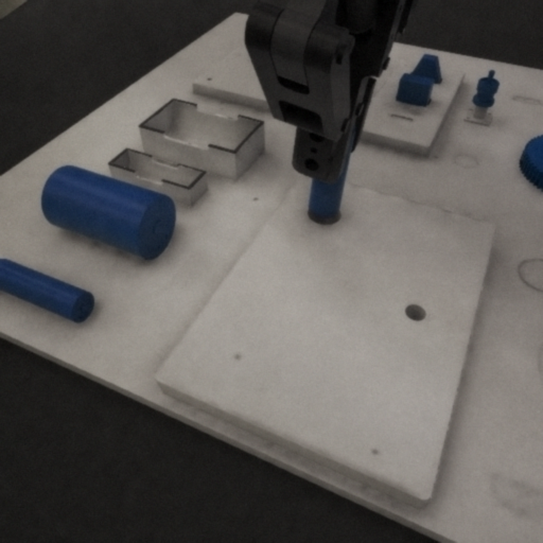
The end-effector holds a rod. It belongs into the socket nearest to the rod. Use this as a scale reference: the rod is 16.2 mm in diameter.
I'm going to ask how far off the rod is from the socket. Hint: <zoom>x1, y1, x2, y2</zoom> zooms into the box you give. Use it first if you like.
<zoom>250, 170, 360, 280</zoom>
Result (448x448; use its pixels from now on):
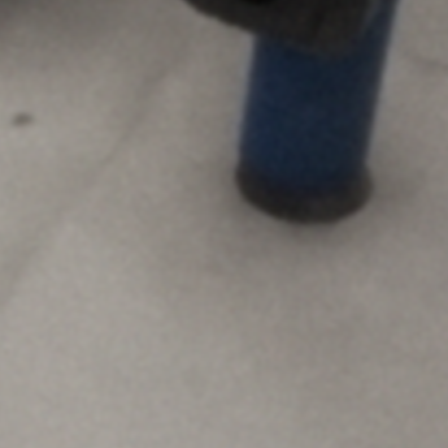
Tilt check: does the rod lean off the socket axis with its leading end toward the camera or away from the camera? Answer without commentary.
Away
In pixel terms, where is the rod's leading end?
(302, 152)
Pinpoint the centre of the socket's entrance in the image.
(304, 178)
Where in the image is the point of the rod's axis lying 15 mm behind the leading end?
(316, 67)
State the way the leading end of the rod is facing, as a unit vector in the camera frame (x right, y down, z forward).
[-0.03, 0.57, 0.82]
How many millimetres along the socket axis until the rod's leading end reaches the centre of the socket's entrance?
3.9 mm
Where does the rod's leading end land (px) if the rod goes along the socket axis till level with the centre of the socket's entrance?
(299, 176)
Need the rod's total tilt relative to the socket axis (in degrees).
9.4°
